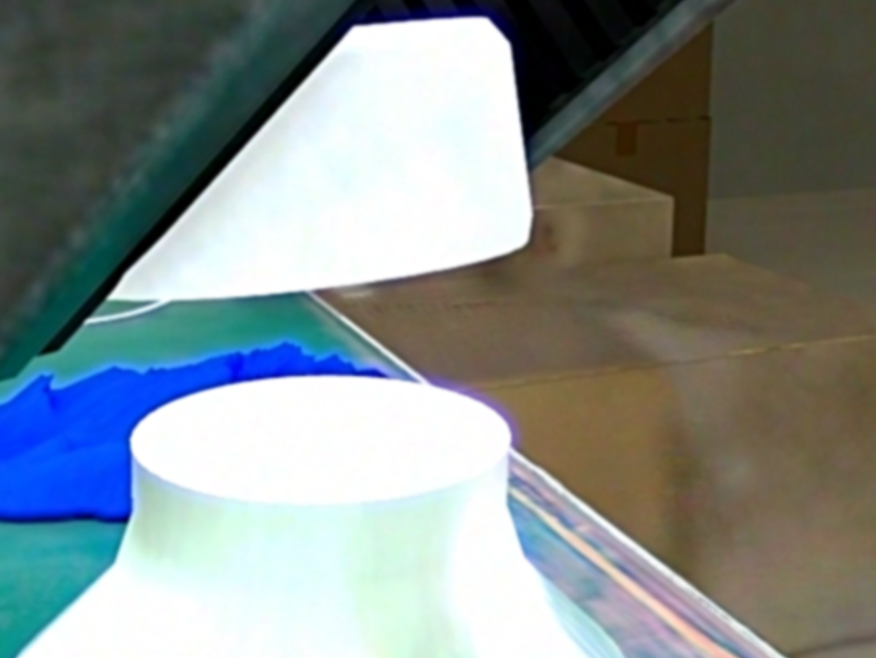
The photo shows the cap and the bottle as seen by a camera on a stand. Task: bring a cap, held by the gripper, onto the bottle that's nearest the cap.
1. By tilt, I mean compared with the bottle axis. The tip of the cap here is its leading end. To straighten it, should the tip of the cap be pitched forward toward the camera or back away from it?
The tip should be pitched back away from the camera.
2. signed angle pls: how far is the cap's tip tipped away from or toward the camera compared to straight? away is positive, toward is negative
-7°
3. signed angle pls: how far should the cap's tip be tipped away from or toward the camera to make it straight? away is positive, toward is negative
+7°
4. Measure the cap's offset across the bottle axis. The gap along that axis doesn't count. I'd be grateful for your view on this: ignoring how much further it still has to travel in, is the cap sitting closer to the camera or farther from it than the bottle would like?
farther
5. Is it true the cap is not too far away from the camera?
No
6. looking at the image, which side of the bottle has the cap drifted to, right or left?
left
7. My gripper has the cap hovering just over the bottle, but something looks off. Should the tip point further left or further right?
Further left.
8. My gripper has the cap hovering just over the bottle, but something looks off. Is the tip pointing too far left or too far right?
Too far right.
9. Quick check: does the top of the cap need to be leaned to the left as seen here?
No.
